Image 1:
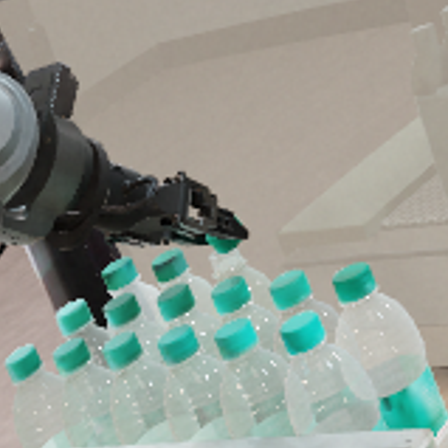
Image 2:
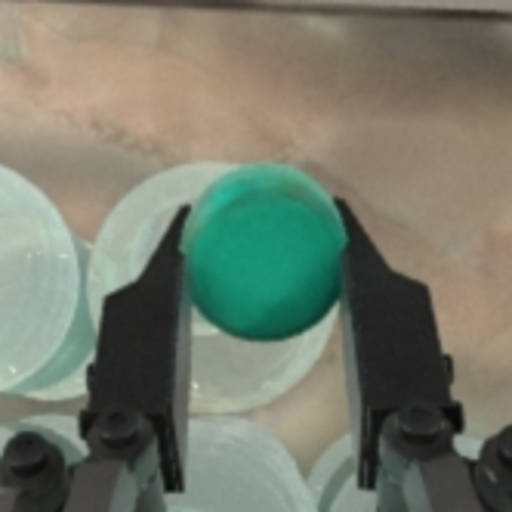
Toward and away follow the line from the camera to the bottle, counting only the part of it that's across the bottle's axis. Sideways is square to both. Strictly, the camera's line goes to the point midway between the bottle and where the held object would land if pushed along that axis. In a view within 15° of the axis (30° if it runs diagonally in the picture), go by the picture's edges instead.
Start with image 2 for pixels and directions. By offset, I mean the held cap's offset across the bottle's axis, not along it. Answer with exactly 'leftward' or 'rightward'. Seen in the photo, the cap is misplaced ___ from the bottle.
rightward
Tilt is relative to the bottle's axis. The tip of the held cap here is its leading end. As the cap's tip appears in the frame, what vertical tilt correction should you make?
Tip tilted down
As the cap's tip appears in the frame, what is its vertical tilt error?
Tip tilted up
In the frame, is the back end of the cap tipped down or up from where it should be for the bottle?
down
